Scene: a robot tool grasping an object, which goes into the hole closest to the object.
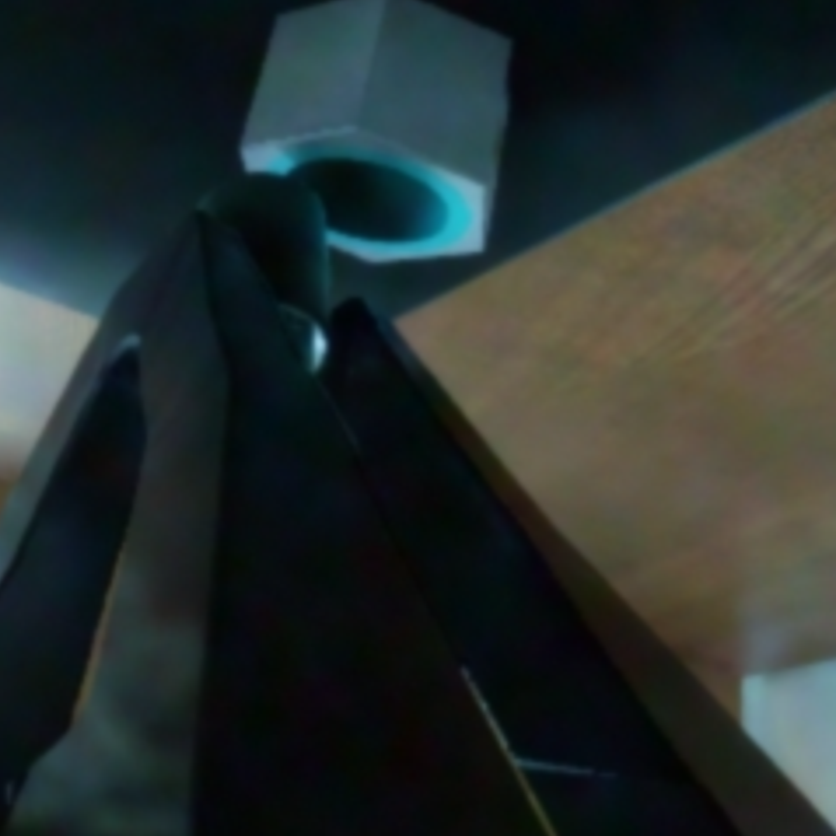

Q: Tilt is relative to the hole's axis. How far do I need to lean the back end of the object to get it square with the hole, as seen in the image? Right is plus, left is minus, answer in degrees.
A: -12°
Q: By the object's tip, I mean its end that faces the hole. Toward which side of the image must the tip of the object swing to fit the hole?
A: Right
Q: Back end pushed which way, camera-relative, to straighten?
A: Away from the camera.
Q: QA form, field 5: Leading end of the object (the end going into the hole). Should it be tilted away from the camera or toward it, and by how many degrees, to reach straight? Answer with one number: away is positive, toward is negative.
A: -26°
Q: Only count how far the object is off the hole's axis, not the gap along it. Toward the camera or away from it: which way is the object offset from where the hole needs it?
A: Toward
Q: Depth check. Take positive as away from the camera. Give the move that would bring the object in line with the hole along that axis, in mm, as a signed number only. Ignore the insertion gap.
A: +3.0
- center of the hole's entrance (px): [364, 202]
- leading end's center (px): [259, 219]
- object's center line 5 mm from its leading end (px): [260, 250]
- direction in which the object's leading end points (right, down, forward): [-0.02, -0.59, 0.81]
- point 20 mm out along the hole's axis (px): [327, 370]
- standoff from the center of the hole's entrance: 6.6 mm
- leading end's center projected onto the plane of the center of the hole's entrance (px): [273, 167]
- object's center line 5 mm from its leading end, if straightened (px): [248, 261]
